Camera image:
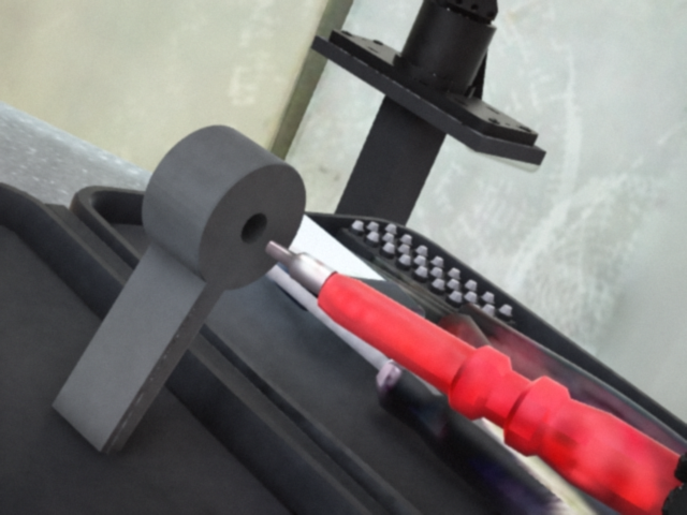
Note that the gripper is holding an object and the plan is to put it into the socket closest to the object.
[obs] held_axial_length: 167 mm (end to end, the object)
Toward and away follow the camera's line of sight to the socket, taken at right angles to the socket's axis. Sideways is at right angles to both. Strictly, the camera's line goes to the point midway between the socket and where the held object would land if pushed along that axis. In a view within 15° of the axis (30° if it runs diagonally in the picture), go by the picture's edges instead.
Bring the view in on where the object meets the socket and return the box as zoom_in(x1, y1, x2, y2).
zoom_in(200, 150, 360, 310)
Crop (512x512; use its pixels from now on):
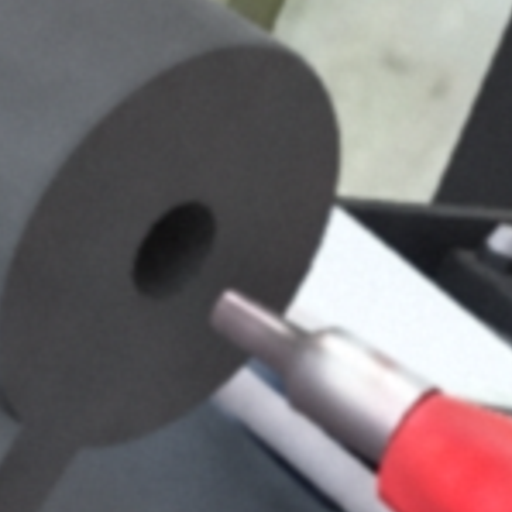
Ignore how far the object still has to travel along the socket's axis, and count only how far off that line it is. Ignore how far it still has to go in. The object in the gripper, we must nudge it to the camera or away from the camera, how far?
To the camera, 3.8 mm.
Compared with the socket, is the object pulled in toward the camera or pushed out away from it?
Pushed out
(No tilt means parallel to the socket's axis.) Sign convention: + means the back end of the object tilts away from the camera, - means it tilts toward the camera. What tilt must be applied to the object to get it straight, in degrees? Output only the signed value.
-10
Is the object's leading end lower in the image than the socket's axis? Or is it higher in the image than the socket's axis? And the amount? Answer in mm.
1.3 mm lower
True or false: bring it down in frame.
False
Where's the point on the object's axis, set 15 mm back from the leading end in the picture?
(396, 413)
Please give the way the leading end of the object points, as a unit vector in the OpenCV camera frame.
[-0.80, -0.48, 0.36]
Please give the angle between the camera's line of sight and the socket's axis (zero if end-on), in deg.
54
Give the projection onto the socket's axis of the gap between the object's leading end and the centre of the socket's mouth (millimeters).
3.5
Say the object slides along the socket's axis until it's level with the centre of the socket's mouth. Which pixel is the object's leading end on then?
(189, 284)
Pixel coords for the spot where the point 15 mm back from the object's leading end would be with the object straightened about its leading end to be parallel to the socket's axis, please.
(372, 416)
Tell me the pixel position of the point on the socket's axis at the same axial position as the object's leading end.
(208, 274)
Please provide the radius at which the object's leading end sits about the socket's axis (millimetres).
4.0
